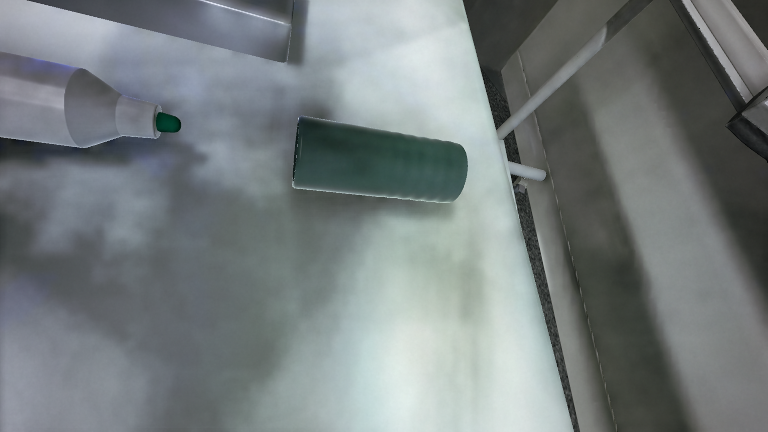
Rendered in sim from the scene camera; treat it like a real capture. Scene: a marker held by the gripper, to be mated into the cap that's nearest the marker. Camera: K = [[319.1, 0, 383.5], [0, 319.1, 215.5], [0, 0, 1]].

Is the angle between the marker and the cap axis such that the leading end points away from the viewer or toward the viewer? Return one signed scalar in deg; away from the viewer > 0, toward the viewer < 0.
+4
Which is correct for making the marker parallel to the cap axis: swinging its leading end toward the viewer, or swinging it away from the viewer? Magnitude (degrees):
toward, 4°
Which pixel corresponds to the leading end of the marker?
(180, 125)
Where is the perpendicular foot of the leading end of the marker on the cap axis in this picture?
(179, 136)
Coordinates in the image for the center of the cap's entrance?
(295, 152)
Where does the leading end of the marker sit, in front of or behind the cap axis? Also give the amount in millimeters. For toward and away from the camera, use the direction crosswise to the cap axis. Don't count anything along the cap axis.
Unclear from this view: somewhere between 12.0 mm in front and 12.0 mm behind. I'd look again from closer, or from another side.
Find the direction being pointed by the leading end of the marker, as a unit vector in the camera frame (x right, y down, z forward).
[0.92, 0.09, 0.39]
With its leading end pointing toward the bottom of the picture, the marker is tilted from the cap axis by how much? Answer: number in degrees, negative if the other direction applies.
+1
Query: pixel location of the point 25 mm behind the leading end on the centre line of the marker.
(22, 98)
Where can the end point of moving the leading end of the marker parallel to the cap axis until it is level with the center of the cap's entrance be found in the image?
(296, 142)
